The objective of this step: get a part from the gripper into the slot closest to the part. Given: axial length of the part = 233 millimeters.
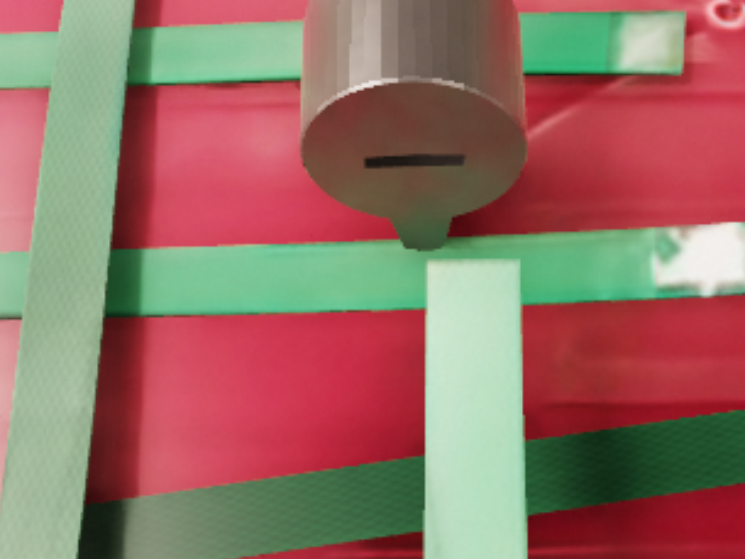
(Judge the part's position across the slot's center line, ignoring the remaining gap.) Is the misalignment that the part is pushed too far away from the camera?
No
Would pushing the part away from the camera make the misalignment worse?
No
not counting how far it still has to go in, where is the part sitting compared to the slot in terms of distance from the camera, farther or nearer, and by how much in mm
nearer, 2.2 mm
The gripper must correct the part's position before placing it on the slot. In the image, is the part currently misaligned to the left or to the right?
To the right
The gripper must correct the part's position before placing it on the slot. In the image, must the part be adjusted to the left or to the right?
To the left
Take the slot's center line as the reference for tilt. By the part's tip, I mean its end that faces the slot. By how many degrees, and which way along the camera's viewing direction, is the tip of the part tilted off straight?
5° away from the camera
